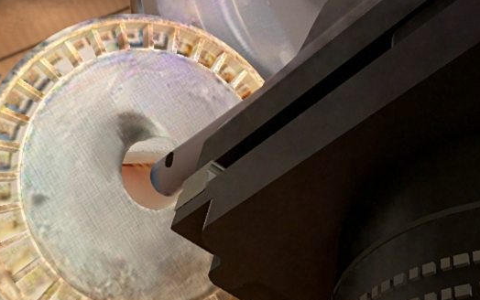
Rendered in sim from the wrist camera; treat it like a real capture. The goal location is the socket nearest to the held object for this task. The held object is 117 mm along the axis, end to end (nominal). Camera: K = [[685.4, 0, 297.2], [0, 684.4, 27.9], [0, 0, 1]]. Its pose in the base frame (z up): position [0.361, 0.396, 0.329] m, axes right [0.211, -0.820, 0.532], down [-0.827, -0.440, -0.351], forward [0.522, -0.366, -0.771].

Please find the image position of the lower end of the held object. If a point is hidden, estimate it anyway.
[166, 178]

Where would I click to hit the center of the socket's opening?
[157, 172]

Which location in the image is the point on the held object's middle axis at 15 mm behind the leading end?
[188, 163]

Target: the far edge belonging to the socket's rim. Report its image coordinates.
[188, 157]

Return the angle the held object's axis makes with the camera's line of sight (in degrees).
36 degrees

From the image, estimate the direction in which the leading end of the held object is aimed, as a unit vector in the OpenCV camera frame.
[-0.62, 0.48, 0.61]

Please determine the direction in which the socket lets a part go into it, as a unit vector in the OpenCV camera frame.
[-0.53, 0.35, 0.77]

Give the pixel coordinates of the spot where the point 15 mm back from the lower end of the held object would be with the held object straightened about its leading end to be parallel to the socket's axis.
[183, 170]

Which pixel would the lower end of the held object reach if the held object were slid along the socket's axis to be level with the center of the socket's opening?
[163, 180]

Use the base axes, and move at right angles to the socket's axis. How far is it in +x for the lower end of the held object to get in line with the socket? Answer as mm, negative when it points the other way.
1.9

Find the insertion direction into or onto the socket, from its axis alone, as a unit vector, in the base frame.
[0.00, 0.00, -1.00]

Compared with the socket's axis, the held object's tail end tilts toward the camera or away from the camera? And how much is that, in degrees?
away, 12 degrees

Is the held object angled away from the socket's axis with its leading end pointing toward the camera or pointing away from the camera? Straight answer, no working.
toward

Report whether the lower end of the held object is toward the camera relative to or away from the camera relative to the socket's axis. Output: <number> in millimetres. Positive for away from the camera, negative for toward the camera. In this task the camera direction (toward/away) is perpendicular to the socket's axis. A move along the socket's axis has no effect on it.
0.8

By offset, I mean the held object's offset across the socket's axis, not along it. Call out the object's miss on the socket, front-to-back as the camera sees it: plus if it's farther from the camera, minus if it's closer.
+0.8 mm

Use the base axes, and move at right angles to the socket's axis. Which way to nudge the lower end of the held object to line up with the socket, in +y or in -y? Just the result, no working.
+y

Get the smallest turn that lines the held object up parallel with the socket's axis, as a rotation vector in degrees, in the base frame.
[-4, -12, 0]

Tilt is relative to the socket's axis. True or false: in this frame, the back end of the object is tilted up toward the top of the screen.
True

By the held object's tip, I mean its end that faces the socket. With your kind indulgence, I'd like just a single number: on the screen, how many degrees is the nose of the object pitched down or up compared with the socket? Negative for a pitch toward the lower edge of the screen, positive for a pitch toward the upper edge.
-5°
